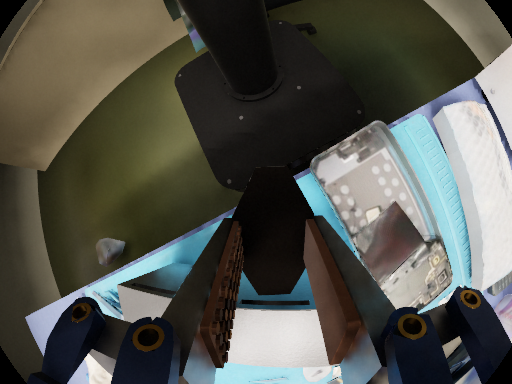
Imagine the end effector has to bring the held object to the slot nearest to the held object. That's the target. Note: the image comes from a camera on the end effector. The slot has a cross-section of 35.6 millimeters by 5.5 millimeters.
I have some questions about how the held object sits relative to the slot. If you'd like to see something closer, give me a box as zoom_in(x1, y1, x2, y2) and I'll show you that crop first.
zoom_in(210, 170, 410, 370)
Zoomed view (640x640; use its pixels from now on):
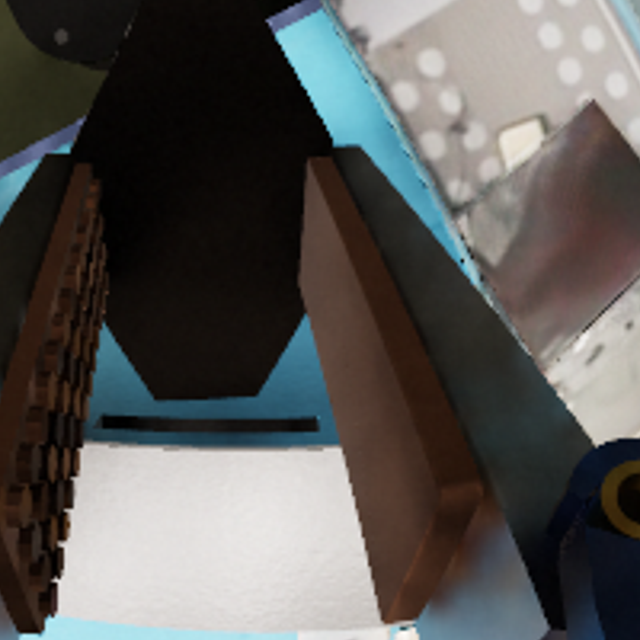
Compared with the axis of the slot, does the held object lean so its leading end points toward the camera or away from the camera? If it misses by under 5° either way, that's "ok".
away
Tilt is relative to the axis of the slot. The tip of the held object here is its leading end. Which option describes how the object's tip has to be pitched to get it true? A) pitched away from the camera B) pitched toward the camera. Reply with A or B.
B
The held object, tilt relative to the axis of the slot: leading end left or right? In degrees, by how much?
left, 1°
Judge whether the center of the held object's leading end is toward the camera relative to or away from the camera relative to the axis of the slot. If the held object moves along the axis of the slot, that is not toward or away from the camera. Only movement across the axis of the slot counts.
away
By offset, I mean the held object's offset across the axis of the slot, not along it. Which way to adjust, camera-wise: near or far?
Near.
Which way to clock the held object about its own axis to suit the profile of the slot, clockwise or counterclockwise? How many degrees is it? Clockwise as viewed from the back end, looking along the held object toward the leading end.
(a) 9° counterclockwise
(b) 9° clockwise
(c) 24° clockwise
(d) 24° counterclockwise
b
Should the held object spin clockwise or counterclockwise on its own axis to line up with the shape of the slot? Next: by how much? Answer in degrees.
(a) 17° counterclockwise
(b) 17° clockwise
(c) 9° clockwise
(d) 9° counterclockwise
c
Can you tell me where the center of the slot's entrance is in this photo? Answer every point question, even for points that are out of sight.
(205, 425)
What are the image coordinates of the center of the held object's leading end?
(206, 396)
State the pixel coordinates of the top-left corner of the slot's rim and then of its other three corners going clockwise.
(101, 414), (317, 416), (319, 431), (92, 427)
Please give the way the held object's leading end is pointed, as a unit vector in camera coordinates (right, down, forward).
[0.05, 0.96, 0.28]
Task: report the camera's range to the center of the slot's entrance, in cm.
10.9 cm
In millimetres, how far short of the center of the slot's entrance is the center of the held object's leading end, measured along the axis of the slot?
4.5 mm
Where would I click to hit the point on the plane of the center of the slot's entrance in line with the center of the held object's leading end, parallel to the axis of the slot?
(206, 420)
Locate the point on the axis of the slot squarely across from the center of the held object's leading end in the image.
(205, 400)
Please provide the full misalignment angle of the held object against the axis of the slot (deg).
21°
